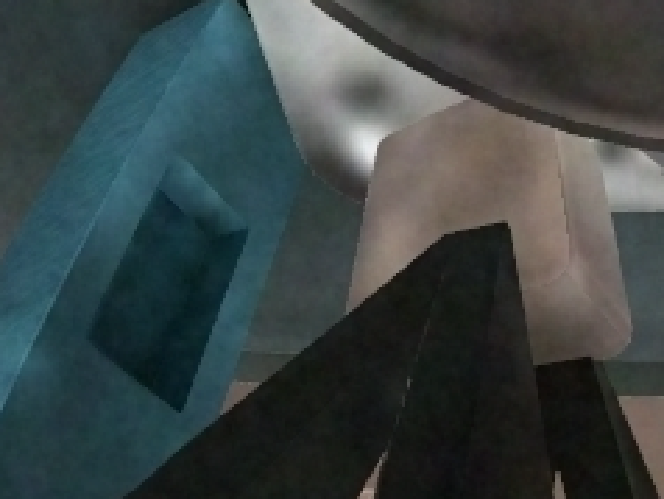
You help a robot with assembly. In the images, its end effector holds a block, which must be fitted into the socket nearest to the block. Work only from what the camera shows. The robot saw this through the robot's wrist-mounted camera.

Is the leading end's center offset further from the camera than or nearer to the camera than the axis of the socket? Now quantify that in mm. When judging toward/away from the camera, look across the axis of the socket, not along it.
further, 12.4 mm

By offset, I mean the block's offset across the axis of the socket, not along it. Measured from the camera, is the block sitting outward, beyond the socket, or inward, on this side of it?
Outward

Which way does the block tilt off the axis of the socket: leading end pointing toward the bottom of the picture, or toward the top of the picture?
down

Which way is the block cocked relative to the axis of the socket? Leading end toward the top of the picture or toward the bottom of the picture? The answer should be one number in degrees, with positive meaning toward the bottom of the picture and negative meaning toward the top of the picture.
4

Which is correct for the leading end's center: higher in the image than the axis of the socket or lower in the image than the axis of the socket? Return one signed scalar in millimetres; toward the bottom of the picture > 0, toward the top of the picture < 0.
6.6

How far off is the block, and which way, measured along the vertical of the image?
6.6 mm toward the bottom

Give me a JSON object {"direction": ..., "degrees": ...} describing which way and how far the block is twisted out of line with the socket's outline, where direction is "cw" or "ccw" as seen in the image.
{"direction": "ccw", "degrees": 2}

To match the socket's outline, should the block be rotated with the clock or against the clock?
with
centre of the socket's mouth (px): (176, 277)
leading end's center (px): (395, 260)
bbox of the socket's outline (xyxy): [83, 149, 250, 414]
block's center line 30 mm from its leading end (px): (555, 206)
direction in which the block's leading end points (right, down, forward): [-0.83, 0.34, 0.43]
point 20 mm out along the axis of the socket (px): (254, 256)
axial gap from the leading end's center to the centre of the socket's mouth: 39.5 mm
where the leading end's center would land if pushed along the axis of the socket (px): (228, 300)
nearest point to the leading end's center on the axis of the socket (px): (345, 231)
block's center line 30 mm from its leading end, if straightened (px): (558, 218)
